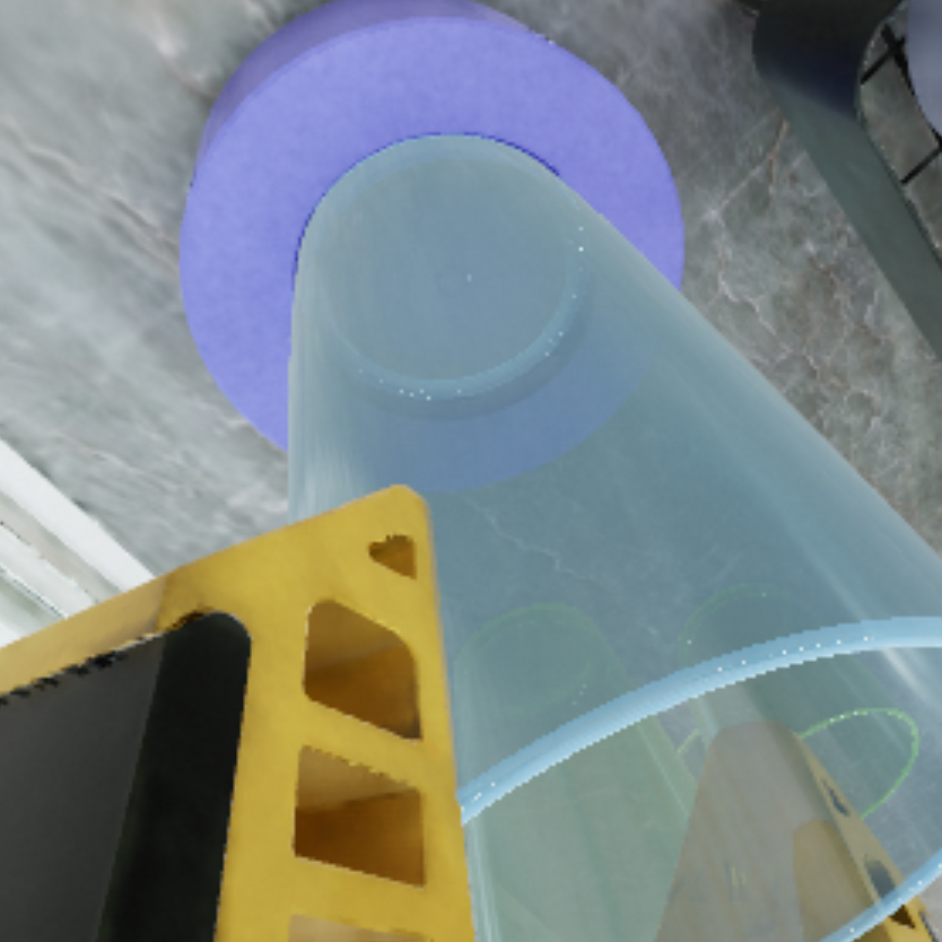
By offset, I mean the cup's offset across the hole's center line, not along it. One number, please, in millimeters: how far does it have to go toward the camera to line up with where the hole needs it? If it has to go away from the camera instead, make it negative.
-5.3 mm
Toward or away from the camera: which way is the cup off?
Toward the camera
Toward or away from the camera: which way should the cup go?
Away from the camera
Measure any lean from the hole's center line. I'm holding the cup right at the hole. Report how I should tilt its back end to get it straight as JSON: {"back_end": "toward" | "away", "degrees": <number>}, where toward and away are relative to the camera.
{"back_end": "toward", "degrees": 6}
